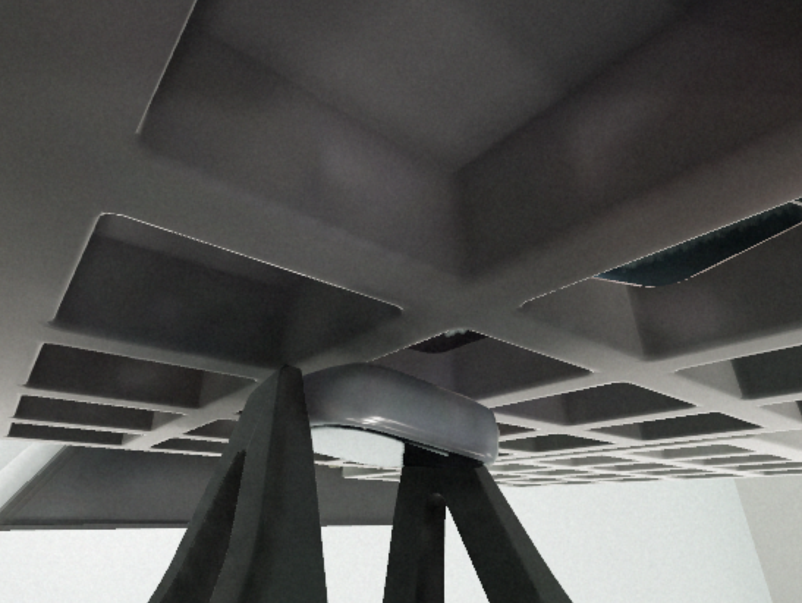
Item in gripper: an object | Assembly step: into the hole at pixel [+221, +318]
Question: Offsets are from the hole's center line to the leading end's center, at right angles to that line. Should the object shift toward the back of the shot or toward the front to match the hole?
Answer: Toward the back
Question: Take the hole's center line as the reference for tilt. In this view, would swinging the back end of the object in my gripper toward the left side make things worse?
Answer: Yes
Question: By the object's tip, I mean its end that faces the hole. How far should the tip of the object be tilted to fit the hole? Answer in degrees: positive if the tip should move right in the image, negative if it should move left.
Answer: -9°
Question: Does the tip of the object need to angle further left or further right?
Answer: Further left
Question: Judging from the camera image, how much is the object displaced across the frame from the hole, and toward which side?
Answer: 33.4 mm toward the right
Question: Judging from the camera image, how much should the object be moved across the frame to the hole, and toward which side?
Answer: 33.4 mm toward the left
